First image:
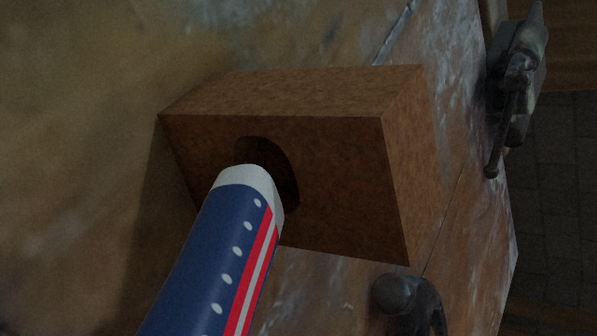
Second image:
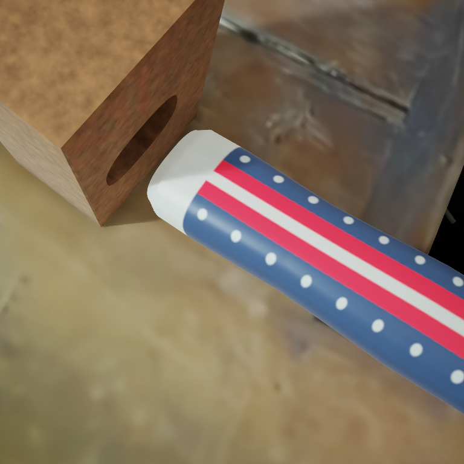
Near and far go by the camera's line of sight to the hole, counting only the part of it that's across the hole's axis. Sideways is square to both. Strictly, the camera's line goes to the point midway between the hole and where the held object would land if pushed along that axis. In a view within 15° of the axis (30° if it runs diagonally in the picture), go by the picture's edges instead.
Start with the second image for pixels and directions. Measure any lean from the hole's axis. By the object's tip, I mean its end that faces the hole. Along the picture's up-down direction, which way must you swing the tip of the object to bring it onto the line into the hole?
Upward
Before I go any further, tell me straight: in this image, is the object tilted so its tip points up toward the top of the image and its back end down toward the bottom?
No
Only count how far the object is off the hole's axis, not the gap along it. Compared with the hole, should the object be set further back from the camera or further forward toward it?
Further back
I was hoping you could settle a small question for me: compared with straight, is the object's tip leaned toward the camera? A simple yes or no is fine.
No
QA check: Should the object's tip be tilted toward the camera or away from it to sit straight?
The tip should be tilted 19° toward the camera.
